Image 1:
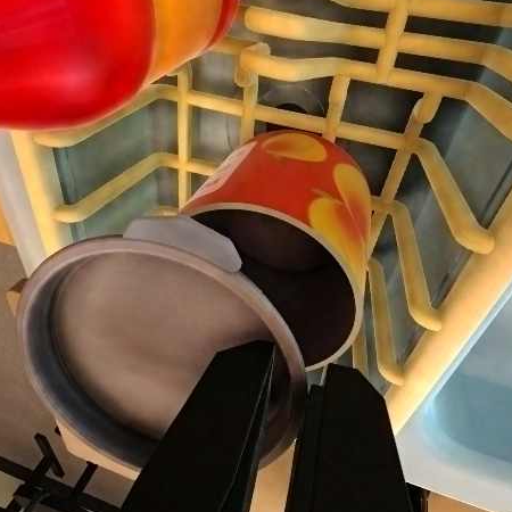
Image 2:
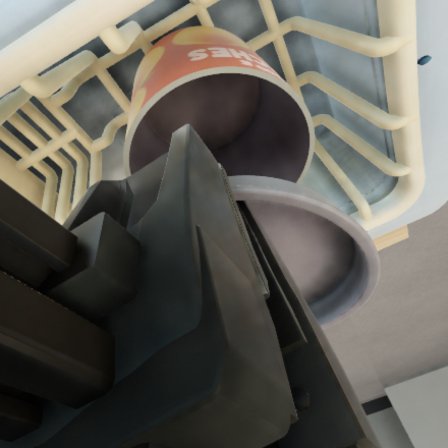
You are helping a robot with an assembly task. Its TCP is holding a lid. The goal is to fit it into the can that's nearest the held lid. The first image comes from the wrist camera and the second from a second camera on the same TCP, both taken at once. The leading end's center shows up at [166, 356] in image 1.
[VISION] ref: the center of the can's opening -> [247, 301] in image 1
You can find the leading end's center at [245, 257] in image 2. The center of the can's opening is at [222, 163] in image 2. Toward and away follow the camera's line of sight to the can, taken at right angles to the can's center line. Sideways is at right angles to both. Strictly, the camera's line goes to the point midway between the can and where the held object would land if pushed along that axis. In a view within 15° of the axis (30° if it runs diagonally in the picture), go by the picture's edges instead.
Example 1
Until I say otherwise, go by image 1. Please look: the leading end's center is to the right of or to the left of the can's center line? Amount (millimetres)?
12 mm left
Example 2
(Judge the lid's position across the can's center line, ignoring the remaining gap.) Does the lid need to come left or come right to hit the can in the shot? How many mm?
Right, 12 mm
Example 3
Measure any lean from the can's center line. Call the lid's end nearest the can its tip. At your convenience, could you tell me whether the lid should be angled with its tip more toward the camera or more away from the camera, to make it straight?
Toward
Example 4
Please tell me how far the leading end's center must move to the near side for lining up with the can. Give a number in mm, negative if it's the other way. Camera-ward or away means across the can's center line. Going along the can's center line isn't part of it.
-1
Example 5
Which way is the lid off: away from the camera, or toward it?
toward
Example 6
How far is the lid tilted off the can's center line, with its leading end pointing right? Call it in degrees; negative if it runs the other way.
-1
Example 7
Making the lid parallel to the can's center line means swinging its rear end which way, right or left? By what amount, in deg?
1° left
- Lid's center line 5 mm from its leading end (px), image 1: [158, 370]
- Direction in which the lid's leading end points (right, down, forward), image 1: [0.22, -0.45, 0.87]
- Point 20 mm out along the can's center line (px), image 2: [235, 203]
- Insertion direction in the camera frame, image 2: [-0.17, -0.60, 0.78]
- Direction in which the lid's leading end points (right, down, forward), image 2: [0.07, -0.63, 0.77]
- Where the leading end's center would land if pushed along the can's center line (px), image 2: [225, 190]
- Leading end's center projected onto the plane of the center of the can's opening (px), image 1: [212, 279]
